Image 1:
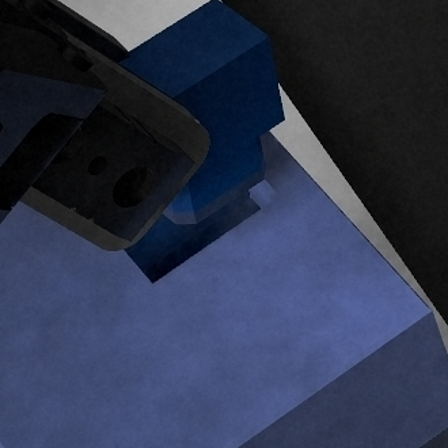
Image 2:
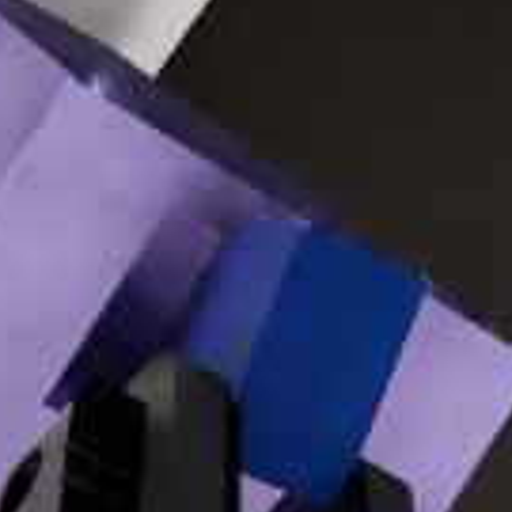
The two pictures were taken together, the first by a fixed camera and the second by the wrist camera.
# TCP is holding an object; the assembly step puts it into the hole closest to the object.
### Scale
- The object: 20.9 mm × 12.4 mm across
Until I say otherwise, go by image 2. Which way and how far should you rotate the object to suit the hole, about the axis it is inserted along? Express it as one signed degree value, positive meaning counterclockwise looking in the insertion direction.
-7°
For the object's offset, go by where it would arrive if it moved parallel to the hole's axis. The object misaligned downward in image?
No
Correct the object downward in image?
Yes
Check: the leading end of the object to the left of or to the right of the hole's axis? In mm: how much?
Right, 4.3 mm
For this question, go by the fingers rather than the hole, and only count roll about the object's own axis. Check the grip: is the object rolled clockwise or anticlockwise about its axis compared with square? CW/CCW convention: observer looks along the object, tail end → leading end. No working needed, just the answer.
Anticlockwise
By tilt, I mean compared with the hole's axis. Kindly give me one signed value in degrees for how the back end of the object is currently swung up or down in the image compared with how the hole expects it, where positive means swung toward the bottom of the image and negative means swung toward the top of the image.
-12°
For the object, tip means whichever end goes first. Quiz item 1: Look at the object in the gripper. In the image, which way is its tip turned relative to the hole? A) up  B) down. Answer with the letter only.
B
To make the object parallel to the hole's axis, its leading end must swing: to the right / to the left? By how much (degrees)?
Left, 1°
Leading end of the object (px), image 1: (213, 188)
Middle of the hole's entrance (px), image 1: (190, 210)
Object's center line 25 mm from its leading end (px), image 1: (184, 58)
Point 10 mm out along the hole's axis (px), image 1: (173, 170)
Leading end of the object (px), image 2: (224, 334)
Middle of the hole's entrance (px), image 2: (164, 336)
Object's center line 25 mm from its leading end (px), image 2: (317, 367)
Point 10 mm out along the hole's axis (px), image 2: (198, 371)
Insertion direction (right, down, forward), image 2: [-0.34, -0.23, 0.91]
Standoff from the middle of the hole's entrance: 4.9 mm
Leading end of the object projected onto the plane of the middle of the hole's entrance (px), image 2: (207, 317)
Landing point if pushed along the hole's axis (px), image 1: (220, 207)
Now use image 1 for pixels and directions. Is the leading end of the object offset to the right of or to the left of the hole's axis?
Right
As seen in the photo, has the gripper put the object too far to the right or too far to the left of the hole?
It has put it too far to the right.
